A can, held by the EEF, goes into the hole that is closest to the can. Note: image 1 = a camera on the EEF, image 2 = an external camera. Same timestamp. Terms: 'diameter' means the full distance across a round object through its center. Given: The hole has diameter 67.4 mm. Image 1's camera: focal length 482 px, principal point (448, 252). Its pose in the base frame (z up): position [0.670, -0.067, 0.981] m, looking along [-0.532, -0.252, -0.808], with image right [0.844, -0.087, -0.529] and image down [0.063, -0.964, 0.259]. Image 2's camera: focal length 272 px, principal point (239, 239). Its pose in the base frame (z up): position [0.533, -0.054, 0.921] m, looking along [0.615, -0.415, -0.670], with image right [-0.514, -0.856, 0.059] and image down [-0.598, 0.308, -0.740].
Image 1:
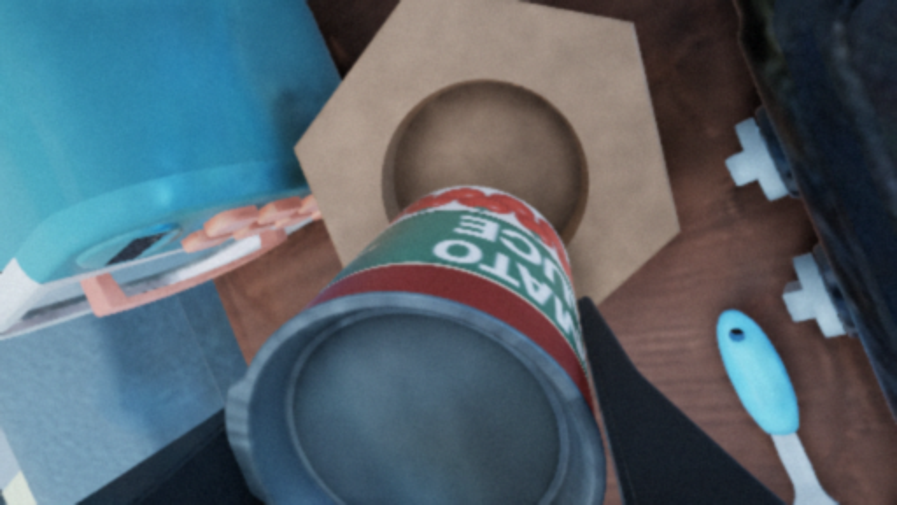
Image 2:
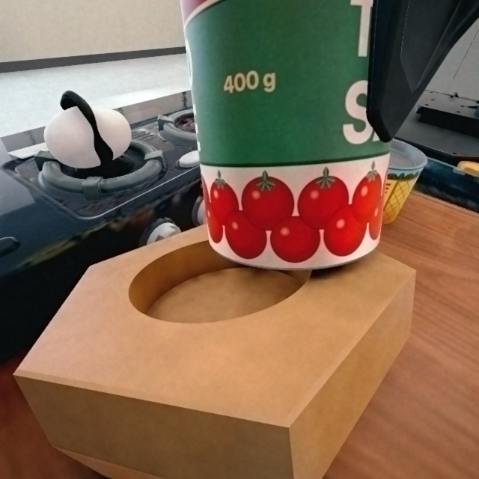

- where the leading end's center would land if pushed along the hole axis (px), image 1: (472, 275)
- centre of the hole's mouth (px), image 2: (221, 266)

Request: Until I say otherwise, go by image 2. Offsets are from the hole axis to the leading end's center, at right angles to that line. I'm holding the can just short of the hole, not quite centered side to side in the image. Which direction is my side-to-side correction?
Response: Leftward.
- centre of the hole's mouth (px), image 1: (482, 189)

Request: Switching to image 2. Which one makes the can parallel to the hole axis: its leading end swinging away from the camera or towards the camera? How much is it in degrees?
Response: towards, 1.3°
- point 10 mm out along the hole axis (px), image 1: (480, 194)
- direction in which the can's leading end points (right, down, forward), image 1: [0.17, -0.34, 0.93]
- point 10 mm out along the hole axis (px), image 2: (216, 242)
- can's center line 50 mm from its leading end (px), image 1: (443, 365)
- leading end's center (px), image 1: (470, 281)
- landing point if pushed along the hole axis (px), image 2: (290, 247)

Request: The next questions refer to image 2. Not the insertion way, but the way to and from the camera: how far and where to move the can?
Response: 10.2 mm closer to the camera

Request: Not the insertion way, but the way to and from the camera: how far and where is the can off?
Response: 10.2 mm too far from the camera

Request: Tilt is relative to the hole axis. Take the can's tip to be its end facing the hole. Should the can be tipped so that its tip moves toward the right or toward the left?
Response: Its tip should move toward the right.

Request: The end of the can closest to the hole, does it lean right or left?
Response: It leans left.
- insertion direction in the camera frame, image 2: [0.13, 0.93, 0.34]
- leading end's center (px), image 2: (289, 233)

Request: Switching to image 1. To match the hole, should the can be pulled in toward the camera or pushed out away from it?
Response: Pulled in
